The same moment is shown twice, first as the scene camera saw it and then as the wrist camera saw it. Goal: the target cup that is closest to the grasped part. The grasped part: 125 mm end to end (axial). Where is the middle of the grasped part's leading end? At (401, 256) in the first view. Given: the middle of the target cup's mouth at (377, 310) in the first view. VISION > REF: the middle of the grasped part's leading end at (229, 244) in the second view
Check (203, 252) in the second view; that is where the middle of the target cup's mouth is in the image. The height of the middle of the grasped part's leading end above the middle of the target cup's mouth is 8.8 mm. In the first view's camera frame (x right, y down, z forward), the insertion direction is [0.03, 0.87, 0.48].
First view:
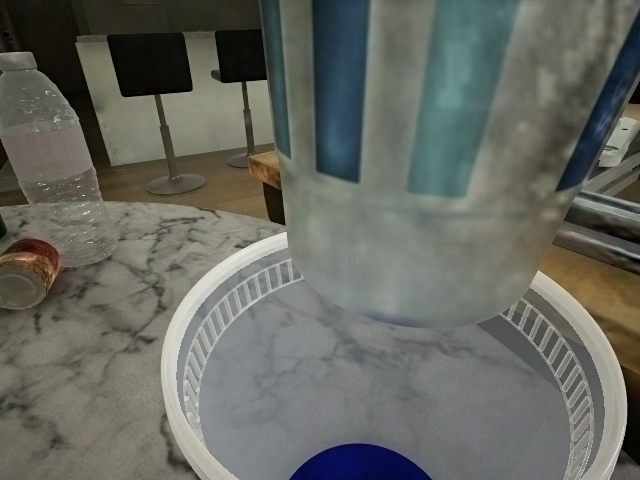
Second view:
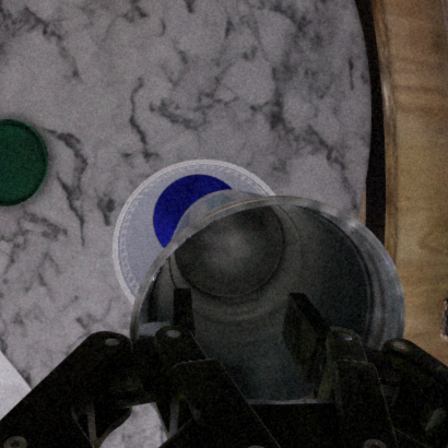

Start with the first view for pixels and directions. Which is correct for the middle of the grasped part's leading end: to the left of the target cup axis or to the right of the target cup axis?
Right

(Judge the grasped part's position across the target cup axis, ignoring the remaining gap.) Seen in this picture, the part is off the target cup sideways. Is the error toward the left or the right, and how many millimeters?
Toward the right, 5.6 mm

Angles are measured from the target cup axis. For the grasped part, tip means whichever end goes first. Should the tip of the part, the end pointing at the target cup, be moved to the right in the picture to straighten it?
Yes

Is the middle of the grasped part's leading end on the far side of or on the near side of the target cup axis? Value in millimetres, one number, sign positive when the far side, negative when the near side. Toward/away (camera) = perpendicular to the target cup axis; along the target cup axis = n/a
15.9

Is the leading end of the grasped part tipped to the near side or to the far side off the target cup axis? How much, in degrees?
Far side, 1.0°

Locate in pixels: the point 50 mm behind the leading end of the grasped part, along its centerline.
(430, 80)

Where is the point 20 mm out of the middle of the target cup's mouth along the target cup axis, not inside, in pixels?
(380, 249)

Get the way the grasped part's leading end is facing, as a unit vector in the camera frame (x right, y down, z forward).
[-0.04, 0.86, 0.51]

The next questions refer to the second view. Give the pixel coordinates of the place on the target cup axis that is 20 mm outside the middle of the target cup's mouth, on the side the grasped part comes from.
(205, 260)

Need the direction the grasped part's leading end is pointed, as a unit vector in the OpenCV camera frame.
[0.01, -0.37, 0.93]

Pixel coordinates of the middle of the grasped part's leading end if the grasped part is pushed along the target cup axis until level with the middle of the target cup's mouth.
(228, 241)

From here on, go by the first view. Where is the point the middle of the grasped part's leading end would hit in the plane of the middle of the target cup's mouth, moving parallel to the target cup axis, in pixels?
(398, 280)

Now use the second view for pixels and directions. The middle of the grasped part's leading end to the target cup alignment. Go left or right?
Left

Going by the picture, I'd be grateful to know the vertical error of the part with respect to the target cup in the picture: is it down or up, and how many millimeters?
Up, 7.5 mm
